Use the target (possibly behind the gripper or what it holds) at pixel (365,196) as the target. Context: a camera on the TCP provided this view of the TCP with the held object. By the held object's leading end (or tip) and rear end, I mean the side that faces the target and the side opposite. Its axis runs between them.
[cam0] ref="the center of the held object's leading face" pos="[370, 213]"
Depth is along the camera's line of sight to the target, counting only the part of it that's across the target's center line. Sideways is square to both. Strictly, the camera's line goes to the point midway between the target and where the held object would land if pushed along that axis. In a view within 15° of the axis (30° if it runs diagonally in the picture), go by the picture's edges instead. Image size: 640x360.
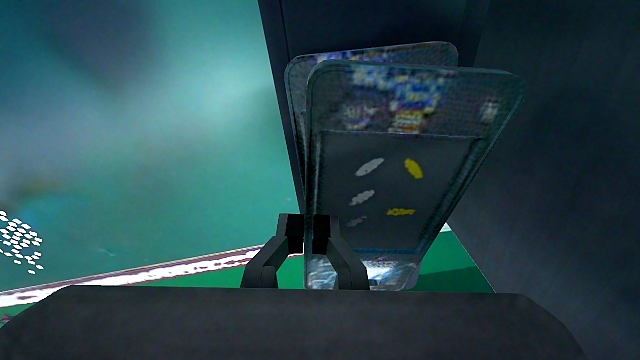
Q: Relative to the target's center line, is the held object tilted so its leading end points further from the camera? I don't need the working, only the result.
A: No
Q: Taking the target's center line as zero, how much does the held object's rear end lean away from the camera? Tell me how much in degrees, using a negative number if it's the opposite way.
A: +5
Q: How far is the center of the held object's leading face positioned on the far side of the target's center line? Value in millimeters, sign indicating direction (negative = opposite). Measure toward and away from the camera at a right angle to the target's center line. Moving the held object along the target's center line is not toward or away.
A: +4.0
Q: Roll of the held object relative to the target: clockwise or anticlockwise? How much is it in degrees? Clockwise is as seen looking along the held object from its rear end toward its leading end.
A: Clockwise, 8 degrees
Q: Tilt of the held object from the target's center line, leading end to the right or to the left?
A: Right
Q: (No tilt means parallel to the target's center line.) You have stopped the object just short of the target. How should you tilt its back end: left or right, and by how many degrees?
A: Right, 2°
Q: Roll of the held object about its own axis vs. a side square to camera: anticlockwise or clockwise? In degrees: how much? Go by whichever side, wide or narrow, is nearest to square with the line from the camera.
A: Clockwise, 21 degrees
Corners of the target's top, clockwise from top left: [279, 57], [465, 38], [410, 268], [316, 275]
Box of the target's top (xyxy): [279, 38, 465, 275]
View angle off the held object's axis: 49 degrees
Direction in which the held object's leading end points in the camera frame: [-0.01, -0.63, 0.78]
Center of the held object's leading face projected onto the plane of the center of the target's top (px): [366, 200]
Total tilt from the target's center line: 5 degrees
